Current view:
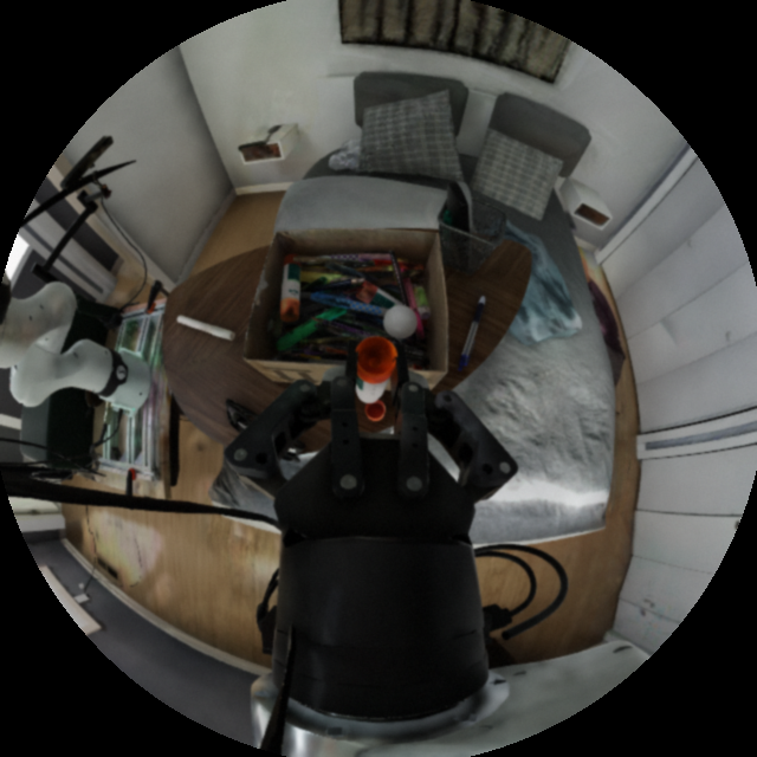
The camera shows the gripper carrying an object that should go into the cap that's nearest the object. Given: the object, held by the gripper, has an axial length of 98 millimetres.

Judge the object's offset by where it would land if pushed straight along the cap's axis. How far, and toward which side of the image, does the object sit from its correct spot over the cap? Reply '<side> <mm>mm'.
left 4.5mm
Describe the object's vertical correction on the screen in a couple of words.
Move it down
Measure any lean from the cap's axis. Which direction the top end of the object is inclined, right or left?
It is inclined to the right.
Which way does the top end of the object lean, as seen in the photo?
Right
